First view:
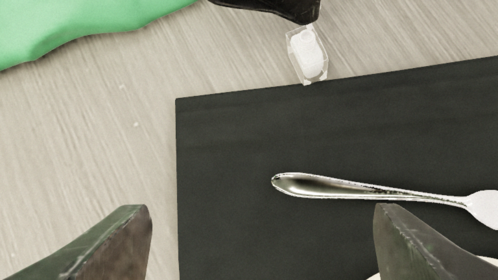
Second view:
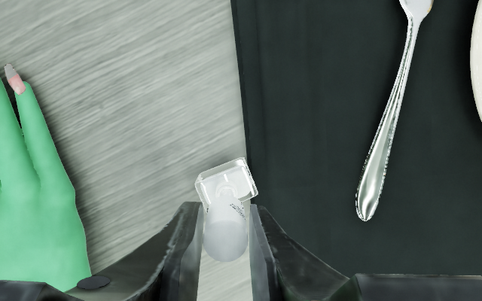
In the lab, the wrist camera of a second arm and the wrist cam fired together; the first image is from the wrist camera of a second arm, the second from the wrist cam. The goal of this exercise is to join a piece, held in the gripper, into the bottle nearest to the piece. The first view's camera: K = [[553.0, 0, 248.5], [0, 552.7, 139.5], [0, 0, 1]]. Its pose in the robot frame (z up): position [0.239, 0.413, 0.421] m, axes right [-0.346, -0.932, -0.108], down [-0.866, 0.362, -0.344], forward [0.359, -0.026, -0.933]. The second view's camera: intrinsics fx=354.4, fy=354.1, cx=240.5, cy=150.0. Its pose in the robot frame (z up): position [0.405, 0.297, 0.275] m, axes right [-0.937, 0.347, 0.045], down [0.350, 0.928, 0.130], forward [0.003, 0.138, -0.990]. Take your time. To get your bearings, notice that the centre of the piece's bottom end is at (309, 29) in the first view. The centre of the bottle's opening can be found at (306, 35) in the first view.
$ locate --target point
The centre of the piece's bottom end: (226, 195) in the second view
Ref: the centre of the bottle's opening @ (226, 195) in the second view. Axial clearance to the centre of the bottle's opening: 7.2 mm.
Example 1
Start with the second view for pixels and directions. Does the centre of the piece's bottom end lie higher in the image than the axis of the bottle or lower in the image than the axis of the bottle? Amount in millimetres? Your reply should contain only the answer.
2.0 mm higher
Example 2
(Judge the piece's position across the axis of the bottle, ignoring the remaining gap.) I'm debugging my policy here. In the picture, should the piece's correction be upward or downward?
Downward
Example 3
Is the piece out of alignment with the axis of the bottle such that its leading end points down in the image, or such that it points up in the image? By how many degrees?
1° up
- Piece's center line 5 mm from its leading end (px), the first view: (309, 25)
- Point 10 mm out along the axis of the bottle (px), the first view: (306, 27)
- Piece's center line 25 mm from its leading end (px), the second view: (226, 211)
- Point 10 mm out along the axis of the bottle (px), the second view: (226, 200)
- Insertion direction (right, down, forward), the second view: [-0.05, -0.13, 0.99]
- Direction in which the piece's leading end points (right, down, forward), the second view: [-0.03, -0.15, 0.99]
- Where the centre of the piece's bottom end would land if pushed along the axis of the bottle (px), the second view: (226, 191)
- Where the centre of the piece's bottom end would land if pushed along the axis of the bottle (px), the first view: (309, 35)
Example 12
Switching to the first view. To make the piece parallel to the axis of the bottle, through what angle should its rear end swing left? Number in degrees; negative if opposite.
-1
